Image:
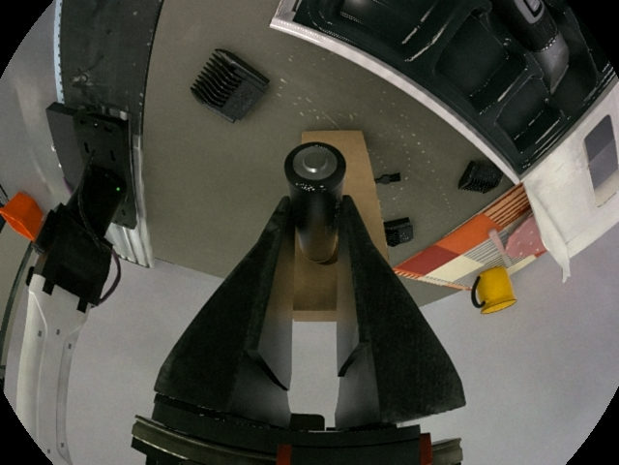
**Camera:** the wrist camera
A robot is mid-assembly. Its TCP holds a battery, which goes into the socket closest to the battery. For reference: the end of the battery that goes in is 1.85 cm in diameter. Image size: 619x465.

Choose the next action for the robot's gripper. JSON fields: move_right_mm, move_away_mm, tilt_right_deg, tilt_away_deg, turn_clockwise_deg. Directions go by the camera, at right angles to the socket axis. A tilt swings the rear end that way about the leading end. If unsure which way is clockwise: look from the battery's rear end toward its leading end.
{"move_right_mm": 4.3, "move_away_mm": -0.3, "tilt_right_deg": -1, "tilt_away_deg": 10, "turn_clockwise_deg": 0}
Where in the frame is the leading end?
(317, 246)
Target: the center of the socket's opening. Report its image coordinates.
(326, 248)
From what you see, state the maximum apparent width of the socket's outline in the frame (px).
37
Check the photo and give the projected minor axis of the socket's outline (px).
32
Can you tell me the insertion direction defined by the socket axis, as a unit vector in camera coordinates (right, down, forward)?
[0.07, 0.56, 0.82]
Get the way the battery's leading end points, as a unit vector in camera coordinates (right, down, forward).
[0.04, 0.40, 0.91]
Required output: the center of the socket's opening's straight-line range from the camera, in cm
12.9 cm
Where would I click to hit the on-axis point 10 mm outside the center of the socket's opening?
(325, 238)
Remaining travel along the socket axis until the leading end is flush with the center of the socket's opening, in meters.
0.0023 m
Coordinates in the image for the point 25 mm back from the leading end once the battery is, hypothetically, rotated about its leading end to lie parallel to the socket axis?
(315, 217)
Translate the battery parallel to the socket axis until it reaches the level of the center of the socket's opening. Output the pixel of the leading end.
(318, 248)
